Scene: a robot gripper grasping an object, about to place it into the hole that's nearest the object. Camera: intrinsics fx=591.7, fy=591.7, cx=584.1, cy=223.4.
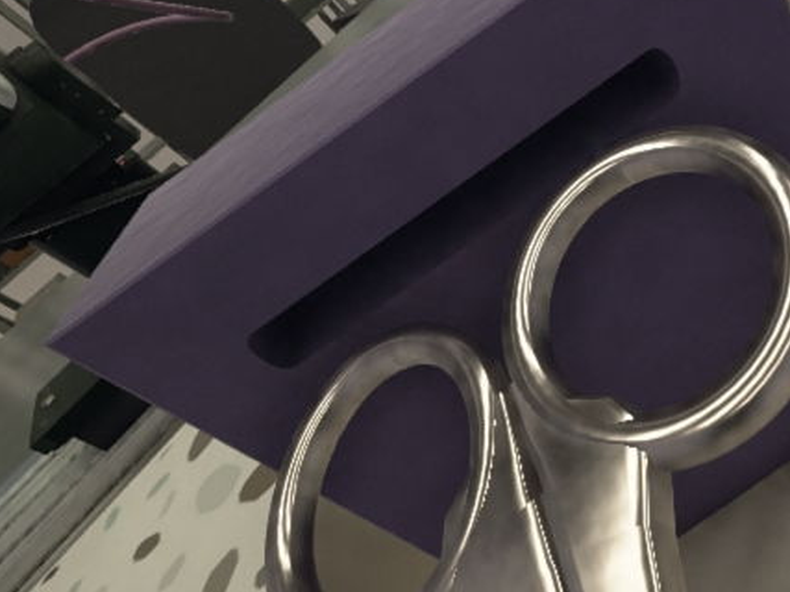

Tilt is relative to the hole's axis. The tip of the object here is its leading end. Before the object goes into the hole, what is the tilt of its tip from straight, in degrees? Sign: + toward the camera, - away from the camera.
+10°
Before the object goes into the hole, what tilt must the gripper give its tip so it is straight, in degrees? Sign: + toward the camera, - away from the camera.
-10°
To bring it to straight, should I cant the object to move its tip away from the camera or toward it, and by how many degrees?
Tip away from the camera, 10°
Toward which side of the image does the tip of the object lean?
Left
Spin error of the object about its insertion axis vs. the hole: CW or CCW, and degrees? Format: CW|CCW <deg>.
CCW 7
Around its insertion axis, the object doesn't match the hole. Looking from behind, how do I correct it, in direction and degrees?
Clockwise by 7°
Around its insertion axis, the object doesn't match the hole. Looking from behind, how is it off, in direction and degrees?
Counter-clockwise by 7°
